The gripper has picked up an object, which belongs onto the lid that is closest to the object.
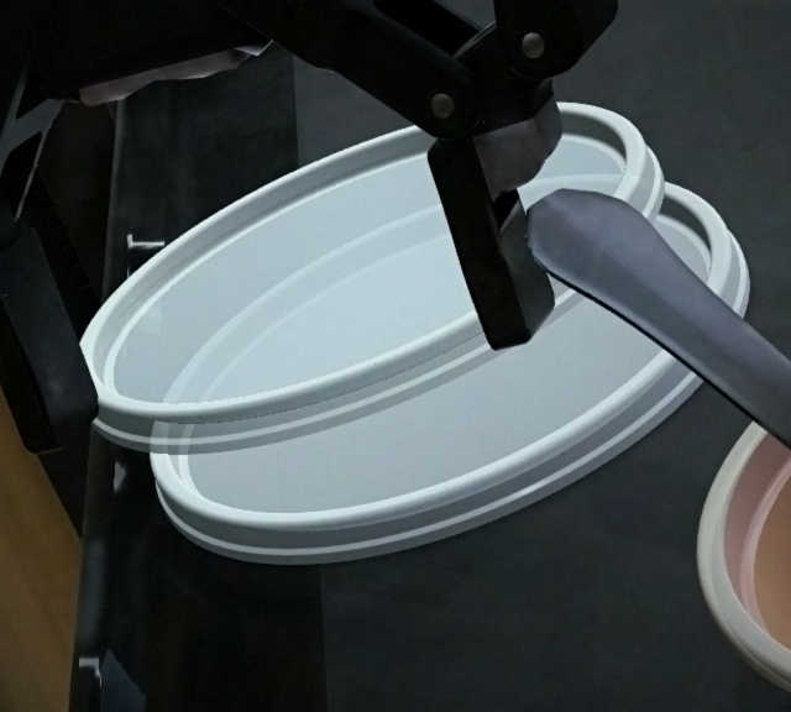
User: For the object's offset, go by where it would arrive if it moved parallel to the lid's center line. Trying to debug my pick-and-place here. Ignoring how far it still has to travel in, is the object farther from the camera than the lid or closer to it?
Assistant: Farther

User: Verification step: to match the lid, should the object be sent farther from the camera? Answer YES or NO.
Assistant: NO

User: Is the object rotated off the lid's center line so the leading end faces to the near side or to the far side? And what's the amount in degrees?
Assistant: 4° to the near side

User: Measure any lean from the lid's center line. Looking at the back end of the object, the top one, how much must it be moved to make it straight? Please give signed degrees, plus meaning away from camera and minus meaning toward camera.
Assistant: -4°

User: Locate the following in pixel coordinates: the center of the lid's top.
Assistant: (432, 337)

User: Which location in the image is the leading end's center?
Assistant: (369, 284)

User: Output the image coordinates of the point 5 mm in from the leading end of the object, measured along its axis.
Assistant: (360, 262)

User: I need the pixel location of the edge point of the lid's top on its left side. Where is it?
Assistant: (147, 462)

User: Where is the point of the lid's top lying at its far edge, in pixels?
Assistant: (381, 224)

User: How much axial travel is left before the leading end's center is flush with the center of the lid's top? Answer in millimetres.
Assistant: 8.3 mm

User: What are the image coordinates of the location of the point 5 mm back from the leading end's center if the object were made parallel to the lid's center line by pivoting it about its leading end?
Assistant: (360, 263)
